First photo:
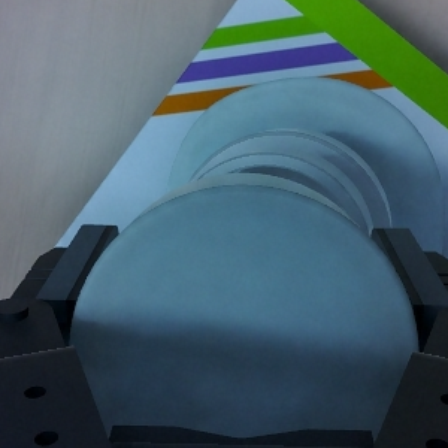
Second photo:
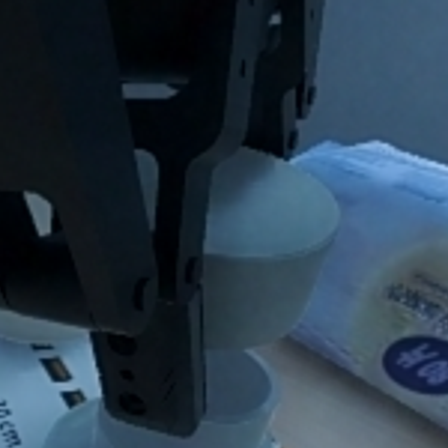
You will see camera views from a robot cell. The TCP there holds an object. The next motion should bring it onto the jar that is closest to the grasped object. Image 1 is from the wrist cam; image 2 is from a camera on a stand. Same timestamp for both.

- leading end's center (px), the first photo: [243, 320]
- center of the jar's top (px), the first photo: [265, 256]
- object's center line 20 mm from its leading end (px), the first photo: [242, 354]
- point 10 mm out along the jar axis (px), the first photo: [257, 266]
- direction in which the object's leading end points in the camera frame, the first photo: [0.04, -0.12, 0.99]
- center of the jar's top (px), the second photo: [201, 369]
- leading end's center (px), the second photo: [199, 277]
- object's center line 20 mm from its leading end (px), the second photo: [215, 201]
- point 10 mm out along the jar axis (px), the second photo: [210, 337]
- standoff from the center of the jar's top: 24.7 mm
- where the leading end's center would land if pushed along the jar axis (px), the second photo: [178, 360]
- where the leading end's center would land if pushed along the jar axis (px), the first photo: [265, 288]
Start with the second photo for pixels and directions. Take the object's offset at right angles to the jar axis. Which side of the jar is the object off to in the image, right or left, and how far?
Left, 6.6 mm
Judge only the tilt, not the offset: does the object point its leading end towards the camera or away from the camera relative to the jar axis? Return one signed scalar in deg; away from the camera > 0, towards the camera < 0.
11
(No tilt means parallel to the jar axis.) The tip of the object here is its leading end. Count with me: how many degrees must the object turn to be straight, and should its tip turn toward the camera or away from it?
11 degrees, toward the camera.
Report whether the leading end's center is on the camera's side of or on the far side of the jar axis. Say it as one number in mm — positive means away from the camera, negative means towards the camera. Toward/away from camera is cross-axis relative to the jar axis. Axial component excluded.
1.4
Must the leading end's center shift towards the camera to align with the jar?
yes
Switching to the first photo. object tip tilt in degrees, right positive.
-11
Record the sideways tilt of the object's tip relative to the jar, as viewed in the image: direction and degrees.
Left, 11°
